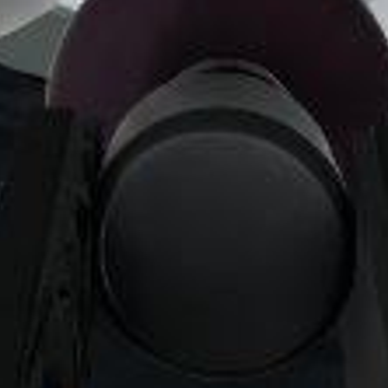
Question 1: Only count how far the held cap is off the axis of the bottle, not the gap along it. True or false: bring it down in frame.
False

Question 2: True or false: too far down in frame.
True

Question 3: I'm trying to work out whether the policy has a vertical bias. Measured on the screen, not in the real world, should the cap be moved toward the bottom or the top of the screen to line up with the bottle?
Top

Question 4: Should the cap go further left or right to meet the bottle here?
right

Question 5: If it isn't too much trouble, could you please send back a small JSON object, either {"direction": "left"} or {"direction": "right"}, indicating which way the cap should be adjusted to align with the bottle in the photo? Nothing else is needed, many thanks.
{"direction": "right"}

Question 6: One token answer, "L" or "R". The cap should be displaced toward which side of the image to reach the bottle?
R

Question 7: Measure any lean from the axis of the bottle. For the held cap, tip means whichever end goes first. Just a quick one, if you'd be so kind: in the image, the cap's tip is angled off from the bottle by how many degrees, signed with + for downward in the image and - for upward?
-3°

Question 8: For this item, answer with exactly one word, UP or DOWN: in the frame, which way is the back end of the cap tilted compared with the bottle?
DOWN

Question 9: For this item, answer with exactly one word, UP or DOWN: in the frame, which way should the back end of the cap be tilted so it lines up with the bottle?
UP
